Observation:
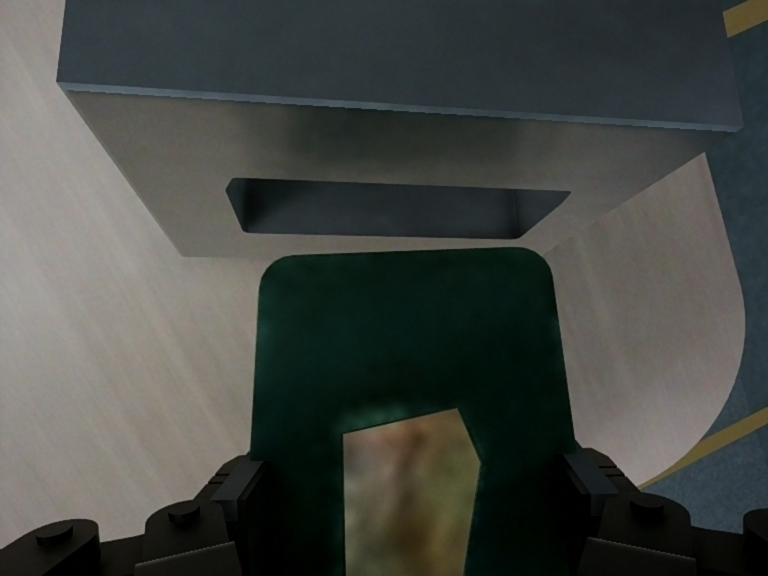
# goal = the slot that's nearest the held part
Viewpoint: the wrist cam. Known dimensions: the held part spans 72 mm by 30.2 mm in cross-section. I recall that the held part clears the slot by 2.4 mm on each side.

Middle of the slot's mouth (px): [395, 213]
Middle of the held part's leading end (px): [402, 268]
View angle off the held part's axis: 67.4°
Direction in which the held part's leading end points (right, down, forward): [-0.02, -0.94, 0.35]
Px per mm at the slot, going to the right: 4.1
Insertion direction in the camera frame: [-0.03, -0.98, 0.22]
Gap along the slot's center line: 9.7 mm
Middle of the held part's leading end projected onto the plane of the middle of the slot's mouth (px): [401, 233]
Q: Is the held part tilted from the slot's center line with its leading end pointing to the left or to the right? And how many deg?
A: Right, 0.1°
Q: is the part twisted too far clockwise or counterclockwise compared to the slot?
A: counterclockwise
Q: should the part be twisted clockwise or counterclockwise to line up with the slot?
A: clockwise
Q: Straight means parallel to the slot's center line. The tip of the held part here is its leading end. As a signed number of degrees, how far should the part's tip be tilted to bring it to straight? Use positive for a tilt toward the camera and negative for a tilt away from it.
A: +7.9°
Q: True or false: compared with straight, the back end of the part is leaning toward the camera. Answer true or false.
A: true
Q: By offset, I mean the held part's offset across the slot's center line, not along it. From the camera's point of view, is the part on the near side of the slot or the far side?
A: The far side.
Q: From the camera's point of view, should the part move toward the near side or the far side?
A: Toward the near side.
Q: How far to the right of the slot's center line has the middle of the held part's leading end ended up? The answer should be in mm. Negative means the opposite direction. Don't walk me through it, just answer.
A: 1.3
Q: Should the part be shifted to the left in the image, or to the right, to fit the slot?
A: It should be shifted to the left.
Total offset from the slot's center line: 15.4 mm
